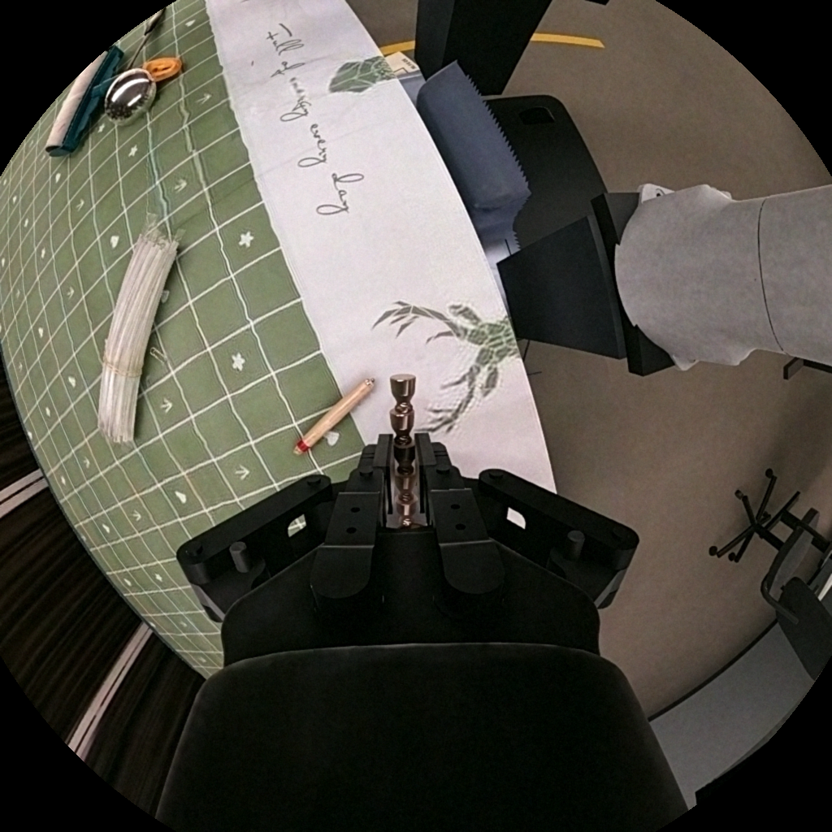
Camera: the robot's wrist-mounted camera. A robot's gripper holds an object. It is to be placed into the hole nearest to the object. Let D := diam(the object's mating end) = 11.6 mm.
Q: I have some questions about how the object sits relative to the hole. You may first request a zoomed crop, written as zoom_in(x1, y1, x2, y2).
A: zoom_in(360, 420, 490, 550)
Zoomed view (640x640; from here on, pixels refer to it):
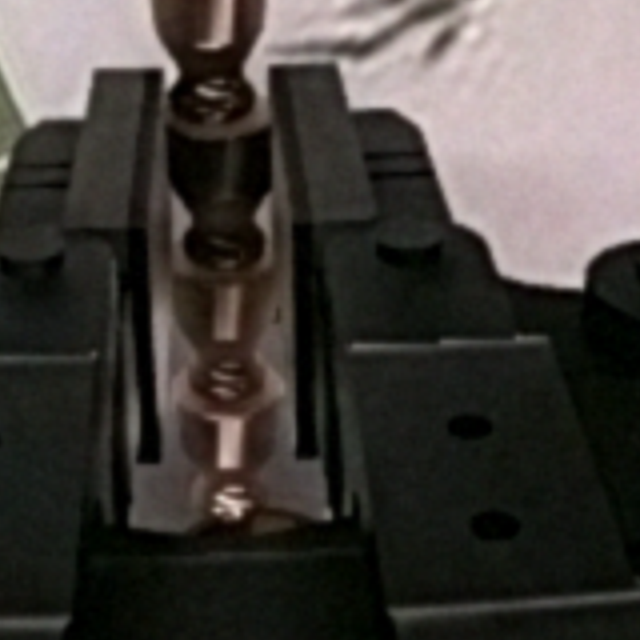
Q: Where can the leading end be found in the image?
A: x=231, y=502
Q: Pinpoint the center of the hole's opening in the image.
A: x=256, y=559
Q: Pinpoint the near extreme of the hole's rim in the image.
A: x=259, y=606
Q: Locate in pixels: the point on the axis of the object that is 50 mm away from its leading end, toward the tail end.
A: x=215, y=88
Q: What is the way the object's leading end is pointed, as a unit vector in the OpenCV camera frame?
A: [0.02, 0.94, 0.34]
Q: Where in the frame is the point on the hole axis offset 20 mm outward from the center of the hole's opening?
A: x=249, y=406
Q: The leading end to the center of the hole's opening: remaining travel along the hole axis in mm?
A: 5.5 mm
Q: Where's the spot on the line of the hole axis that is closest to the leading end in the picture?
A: x=254, y=519
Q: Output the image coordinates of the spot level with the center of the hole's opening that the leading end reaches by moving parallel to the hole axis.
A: x=233, y=541
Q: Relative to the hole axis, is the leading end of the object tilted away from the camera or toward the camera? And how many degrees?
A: away, 3.3 degrees
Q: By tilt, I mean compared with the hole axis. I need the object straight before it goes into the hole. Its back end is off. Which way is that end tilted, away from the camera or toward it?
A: Toward the camera.
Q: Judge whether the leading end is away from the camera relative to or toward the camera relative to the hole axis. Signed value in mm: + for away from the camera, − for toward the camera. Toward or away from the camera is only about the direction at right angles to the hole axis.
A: +3.4
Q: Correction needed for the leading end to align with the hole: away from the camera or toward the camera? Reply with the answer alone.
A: toward
